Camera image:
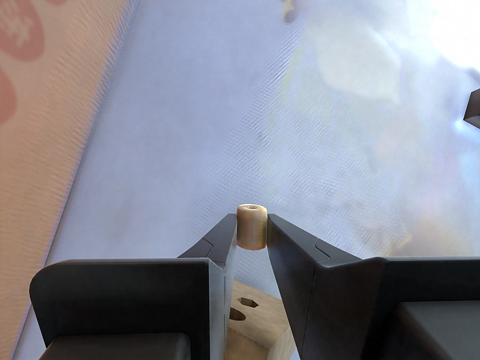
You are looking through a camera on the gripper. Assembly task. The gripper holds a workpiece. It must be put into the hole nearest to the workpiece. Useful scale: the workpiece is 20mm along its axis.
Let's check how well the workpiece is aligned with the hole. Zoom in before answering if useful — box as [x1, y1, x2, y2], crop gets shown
[130, 170, 300, 340]
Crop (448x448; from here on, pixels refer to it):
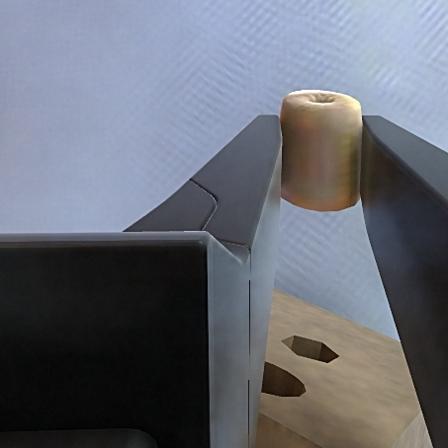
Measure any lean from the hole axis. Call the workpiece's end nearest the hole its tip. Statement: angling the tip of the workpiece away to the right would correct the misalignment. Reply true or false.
false
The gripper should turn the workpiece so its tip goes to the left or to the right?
So the tip goes to the left.
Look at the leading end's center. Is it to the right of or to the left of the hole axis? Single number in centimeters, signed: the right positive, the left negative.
0.25
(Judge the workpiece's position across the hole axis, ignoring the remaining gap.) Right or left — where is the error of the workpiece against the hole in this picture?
Right
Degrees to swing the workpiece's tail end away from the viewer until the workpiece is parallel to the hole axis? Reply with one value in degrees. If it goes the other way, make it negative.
26
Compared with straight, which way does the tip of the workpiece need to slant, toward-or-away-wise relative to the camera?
Toward the camera
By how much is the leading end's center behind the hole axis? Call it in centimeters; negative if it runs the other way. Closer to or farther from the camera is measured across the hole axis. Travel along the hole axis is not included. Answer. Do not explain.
0.06
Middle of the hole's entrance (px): [259, 374]
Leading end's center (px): [316, 194]
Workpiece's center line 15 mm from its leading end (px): [320, 122]
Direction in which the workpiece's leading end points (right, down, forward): [-0.03, 0.97, 0.26]
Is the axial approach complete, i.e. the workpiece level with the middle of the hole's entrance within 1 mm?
No
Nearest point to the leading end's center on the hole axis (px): [304, 191]
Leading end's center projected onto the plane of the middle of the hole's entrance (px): [272, 377]
